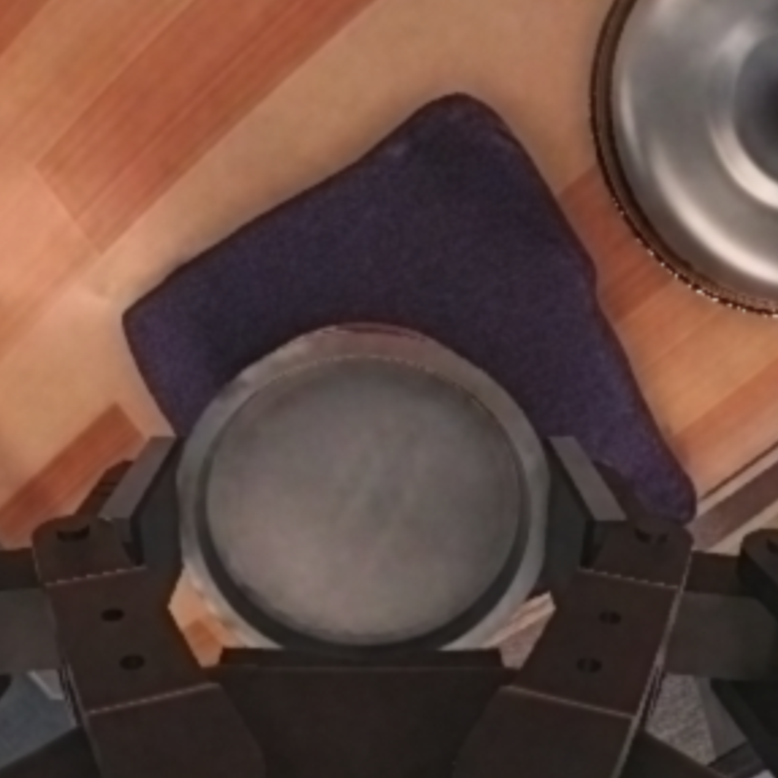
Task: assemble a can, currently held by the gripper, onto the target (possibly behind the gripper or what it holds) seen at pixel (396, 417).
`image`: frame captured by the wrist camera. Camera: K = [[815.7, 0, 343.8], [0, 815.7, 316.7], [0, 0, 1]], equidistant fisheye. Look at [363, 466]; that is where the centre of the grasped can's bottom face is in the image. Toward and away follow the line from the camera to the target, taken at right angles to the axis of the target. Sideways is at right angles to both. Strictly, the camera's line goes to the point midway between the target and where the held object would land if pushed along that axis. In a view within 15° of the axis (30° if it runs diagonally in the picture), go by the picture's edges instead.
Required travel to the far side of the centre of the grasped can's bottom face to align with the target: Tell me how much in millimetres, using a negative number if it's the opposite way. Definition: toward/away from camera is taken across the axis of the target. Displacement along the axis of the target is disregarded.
-9.6
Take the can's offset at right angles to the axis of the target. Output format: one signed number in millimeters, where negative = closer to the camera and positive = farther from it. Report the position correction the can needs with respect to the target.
-9.6
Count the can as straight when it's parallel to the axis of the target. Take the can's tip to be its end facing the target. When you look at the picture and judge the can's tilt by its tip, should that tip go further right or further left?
The tip should go further right.
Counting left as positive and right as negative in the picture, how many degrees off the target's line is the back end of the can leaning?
-8°
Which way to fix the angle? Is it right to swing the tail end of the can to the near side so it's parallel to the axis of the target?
No
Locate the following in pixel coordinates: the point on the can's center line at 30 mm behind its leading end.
[361, 521]
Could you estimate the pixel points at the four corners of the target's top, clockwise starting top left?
[98, 298], [488, 74], [707, 532], [319, 679]
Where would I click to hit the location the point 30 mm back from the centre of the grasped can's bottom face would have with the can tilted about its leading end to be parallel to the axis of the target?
[329, 527]
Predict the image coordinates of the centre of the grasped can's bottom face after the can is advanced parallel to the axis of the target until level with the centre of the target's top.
[372, 450]
